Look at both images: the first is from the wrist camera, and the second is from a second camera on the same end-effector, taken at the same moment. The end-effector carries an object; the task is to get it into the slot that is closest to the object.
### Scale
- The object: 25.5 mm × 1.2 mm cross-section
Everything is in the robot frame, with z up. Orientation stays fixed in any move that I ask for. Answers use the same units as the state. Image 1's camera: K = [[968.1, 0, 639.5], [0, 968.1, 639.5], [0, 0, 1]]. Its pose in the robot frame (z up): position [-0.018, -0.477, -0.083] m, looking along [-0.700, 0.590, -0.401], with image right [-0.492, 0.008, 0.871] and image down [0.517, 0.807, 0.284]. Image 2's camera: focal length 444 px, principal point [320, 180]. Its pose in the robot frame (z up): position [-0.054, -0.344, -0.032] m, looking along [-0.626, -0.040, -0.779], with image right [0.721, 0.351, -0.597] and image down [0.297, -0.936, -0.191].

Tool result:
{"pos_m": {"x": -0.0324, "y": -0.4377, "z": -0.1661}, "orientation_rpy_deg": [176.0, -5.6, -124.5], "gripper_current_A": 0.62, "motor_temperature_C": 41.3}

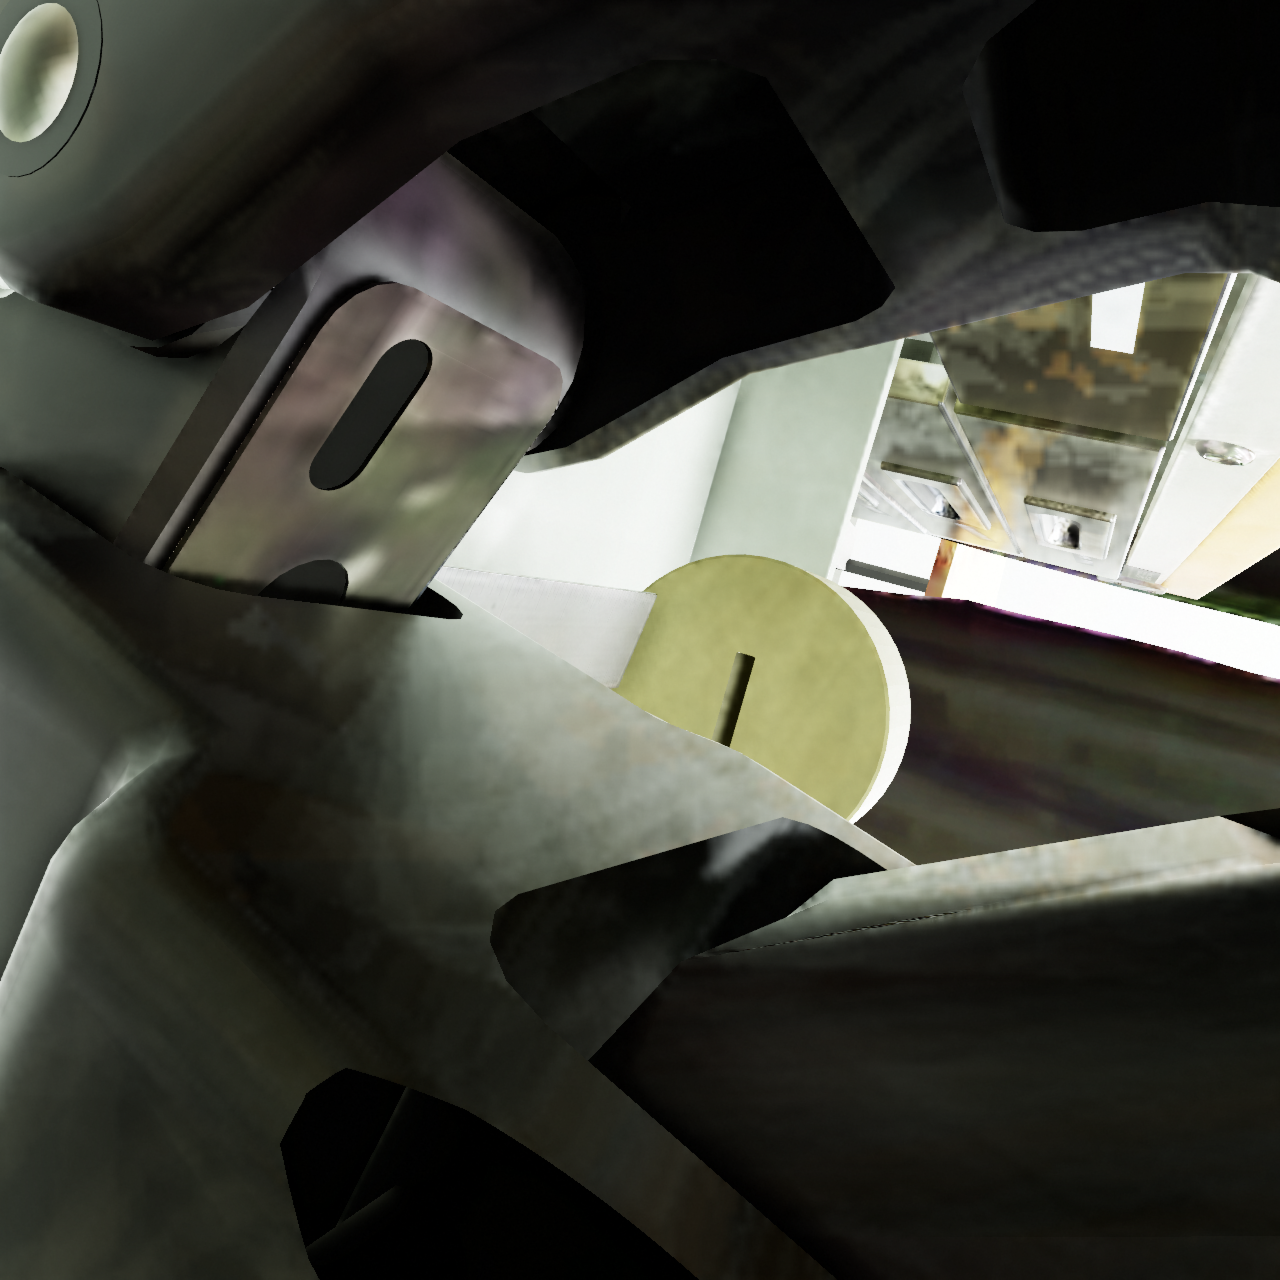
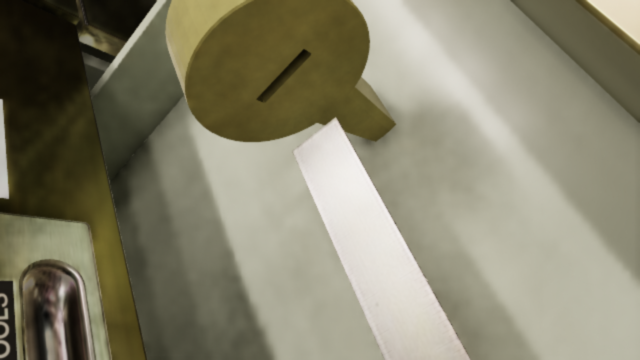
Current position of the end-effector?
{"x": -0.0324, "y": -0.4377, "z": -0.1661}
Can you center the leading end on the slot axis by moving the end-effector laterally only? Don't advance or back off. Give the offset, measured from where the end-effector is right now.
{"x": 0.0061, "y": 0.0088, "z": 0.0241}
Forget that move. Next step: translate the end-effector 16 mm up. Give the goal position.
{"x": -0.0324, "y": -0.4377, "z": -0.1501}
